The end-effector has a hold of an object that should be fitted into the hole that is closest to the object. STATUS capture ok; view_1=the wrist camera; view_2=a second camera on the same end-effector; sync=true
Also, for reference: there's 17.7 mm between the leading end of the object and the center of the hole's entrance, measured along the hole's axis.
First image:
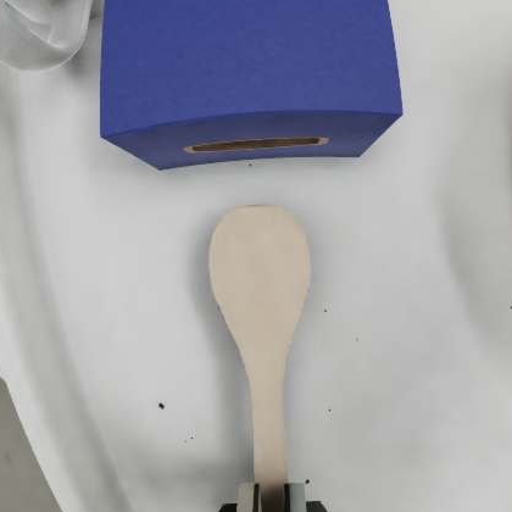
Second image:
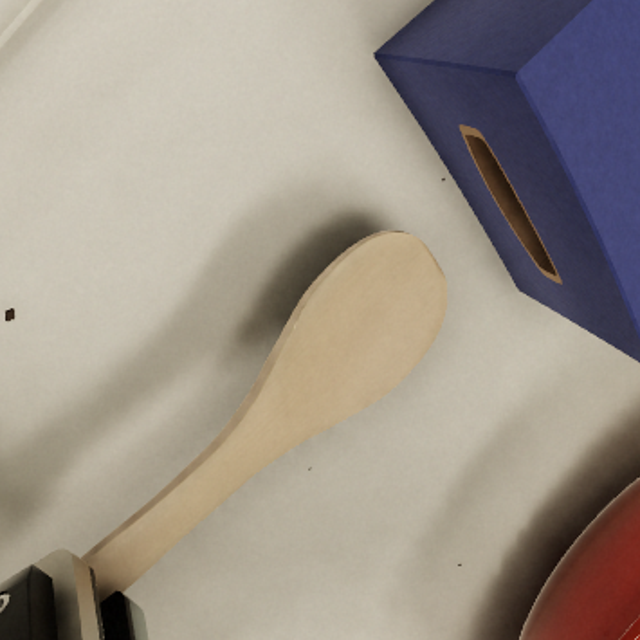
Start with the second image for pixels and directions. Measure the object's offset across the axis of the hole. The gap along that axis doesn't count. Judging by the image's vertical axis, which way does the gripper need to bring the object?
Down
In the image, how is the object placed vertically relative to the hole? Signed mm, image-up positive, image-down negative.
+3.4 mm
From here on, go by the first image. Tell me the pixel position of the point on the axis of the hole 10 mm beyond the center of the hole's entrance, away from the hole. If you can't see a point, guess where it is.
(257, 177)
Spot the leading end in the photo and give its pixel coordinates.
(256, 204)
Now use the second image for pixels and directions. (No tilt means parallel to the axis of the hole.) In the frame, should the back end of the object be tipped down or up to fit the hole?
up
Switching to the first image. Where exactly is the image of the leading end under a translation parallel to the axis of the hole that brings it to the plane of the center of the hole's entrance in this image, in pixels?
(253, 148)
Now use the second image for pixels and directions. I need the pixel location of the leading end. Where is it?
(432, 255)
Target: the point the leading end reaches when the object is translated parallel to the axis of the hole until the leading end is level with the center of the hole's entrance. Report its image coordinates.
(494, 196)
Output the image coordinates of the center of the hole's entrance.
(510, 206)
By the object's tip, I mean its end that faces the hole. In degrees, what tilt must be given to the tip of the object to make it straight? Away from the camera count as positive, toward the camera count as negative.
-6°
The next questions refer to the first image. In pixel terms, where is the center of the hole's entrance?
(256, 144)
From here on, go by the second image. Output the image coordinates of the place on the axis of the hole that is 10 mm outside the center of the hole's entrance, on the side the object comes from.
(475, 239)
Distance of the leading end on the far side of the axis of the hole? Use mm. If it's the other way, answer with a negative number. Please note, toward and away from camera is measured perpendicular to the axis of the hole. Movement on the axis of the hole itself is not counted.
3.2
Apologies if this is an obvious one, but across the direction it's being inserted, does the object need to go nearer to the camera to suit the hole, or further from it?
nearer
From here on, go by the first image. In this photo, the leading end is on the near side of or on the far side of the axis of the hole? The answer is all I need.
Far side
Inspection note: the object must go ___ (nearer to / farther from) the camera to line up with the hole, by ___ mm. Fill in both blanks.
Nearer to, 4.6 mm
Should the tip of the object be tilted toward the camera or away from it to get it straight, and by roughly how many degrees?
Toward the camera, 7°
